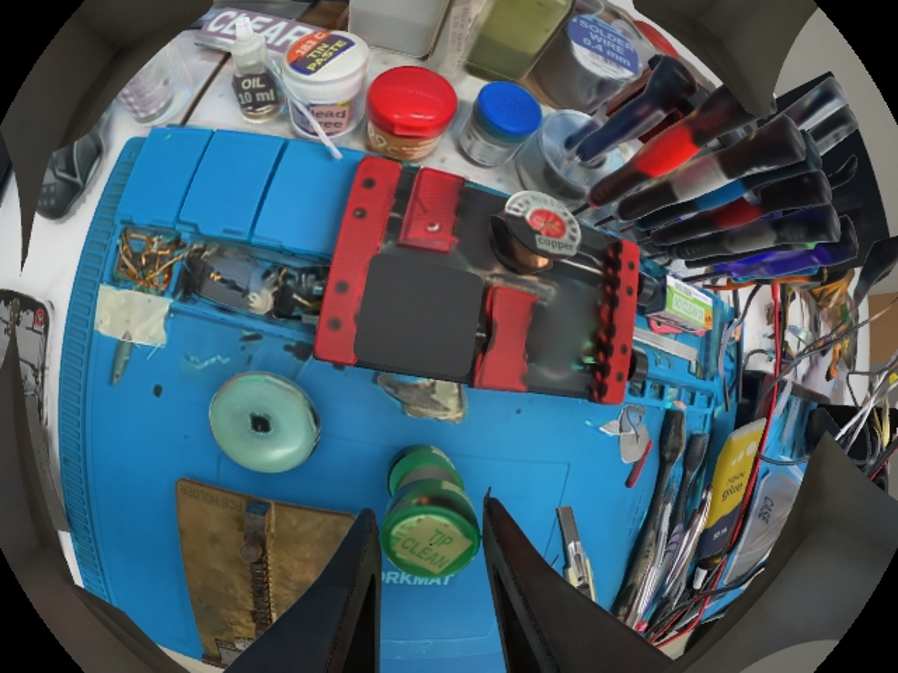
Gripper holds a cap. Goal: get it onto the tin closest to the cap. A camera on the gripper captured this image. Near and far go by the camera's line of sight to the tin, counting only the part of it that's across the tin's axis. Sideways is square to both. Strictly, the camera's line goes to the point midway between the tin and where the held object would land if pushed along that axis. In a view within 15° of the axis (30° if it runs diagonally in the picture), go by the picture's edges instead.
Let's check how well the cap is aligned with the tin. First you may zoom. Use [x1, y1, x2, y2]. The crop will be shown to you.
[320, 390, 490, 560]
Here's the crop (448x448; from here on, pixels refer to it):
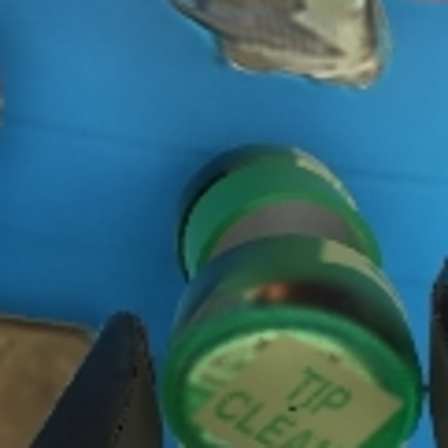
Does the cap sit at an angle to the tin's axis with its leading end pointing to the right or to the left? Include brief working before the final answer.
Leading end at (290, 339)
10 mm back along its center line: (291, 377)
If it were straight, that would be at (309, 376)
The difference has a component of 15.7 px to the left
At about 8.48 px/mm, that's 15.7 / 8.48 = 1.9 mm
Its tail end leans asin(1.9 / 10) = 11° that way, so its leading end points to the right
So: right
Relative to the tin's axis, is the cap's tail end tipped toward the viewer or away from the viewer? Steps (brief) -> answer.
Leading end at (290, 339)
10 mm back along its center line: (291, 377)
If it were straight, that would be at (309, 376)
The difference has a component of 5.4 px toward the viewer
At about 6.97 px/mm, that's 5.4 / 6.97 = 0.8 mm
Its tail end leans asin(0.8 / 10) = 5° that way, so its leading end points away from the viewer
So: toward
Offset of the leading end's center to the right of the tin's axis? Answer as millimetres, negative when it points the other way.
-3.6
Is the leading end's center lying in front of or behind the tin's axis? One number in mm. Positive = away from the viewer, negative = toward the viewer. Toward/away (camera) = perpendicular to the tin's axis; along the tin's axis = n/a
2.8
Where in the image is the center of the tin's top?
(290, 279)
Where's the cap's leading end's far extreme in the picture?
(335, 425)
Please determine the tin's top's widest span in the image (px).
191 px
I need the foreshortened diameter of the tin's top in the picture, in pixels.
167 px
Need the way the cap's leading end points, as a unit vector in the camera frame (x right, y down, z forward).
[-0.06, 0.04, 1.00]
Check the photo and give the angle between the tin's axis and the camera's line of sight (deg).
27 degrees
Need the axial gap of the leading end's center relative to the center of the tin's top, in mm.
10.2 mm
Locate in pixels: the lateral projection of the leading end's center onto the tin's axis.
(307, 310)
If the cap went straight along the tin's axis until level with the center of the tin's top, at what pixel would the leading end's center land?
(274, 306)
